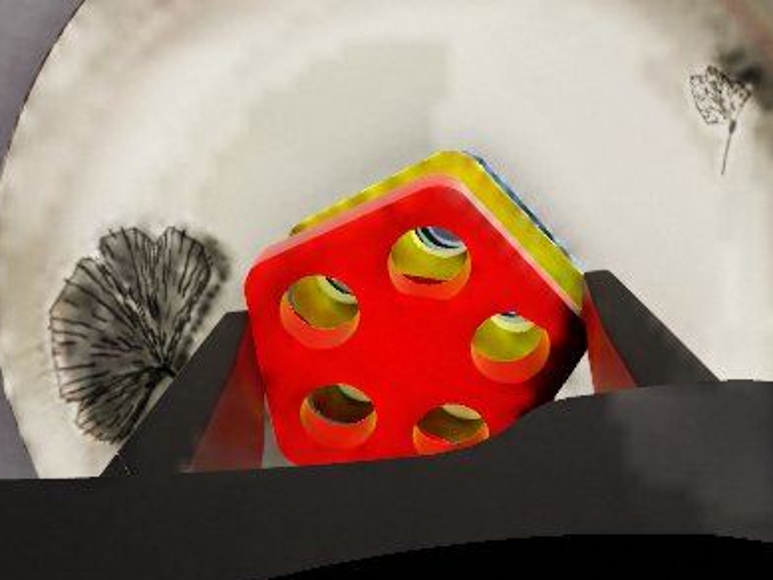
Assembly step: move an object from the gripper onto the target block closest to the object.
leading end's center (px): (410, 337)
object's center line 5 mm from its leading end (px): (409, 351)
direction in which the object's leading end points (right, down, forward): [0.06, -0.34, 0.94]
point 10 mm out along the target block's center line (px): (428, 320)

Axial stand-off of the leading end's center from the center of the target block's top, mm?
Unclear when looking along the axis: roughly 8 to 24 mm. A side view would settle it.
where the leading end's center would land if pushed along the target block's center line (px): (412, 323)

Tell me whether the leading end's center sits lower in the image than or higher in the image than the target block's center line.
lower

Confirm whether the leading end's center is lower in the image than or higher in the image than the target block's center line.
lower

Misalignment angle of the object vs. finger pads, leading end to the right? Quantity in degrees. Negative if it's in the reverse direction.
-0.1

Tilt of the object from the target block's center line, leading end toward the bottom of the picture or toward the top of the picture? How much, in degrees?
12.6° up

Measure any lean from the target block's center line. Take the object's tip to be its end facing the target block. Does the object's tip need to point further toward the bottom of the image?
Yes
